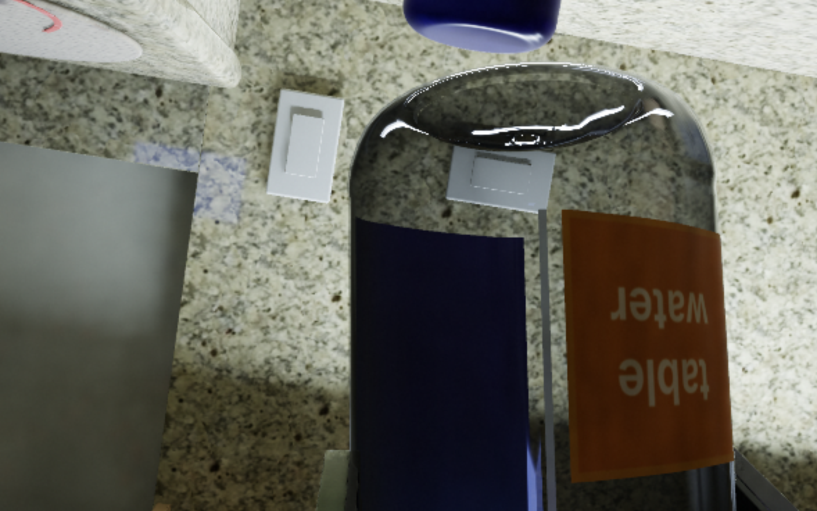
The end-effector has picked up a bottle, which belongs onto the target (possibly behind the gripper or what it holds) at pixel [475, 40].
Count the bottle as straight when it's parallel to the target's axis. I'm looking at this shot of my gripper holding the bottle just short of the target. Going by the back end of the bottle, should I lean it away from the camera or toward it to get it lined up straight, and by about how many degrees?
Away from the camera, 11°
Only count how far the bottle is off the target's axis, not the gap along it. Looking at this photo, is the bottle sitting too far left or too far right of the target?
It's sitting too far right.
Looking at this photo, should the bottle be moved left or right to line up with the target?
It should be moved left.
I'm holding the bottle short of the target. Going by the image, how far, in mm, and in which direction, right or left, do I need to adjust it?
12 mm, left
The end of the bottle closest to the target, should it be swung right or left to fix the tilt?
It should be swung right.
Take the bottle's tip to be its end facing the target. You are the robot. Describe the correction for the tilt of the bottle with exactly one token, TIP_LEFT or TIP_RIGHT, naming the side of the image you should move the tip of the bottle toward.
TIP_RIGHT
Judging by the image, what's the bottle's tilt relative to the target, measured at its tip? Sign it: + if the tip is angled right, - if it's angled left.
-10°
